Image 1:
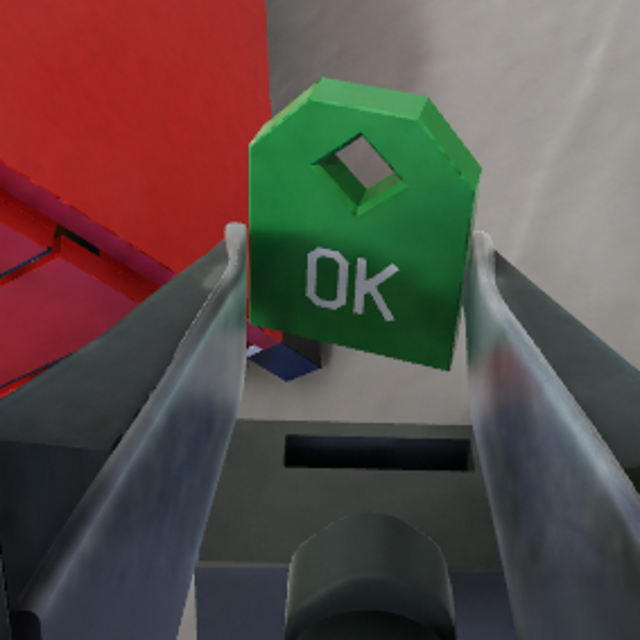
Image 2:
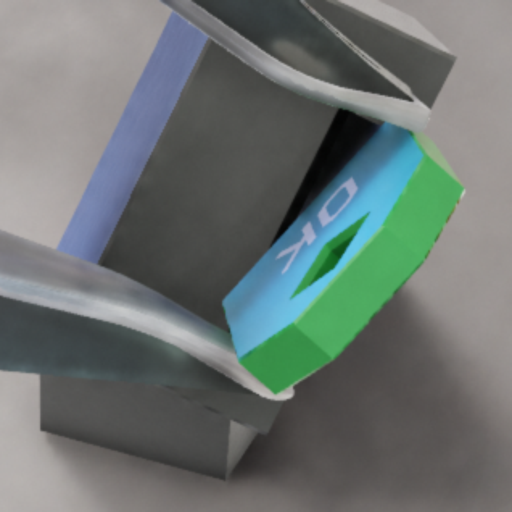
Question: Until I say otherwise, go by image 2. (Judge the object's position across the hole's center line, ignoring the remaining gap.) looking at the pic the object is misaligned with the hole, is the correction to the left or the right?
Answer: to the right
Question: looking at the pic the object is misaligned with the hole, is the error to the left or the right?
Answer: to the left
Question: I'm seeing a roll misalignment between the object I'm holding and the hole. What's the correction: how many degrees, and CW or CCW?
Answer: 15.9° CCW
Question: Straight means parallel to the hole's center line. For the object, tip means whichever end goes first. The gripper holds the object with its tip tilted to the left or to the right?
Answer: The tip is tilted to the right.
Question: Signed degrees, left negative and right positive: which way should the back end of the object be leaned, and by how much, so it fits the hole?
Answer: +4.2°
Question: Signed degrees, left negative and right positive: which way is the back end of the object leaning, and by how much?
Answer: -4.2°
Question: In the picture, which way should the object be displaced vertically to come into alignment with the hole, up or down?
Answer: Down
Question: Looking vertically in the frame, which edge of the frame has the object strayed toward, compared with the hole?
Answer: The top edge
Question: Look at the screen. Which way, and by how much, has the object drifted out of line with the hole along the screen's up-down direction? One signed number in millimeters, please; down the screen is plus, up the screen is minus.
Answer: -7.3 mm
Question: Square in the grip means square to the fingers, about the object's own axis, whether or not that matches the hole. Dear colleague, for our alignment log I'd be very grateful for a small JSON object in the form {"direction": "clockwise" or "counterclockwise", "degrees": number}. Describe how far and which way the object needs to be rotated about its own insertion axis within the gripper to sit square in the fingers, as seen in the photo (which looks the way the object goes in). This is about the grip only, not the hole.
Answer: {"direction": "counterclockwise", "degrees": 15.4}
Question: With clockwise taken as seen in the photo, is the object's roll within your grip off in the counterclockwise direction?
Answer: No
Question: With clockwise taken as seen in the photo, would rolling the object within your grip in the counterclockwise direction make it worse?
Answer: No
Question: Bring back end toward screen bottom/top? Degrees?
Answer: Toward screen bottom, 1.8°
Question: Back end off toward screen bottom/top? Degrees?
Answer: Toward screen top, 1.8°
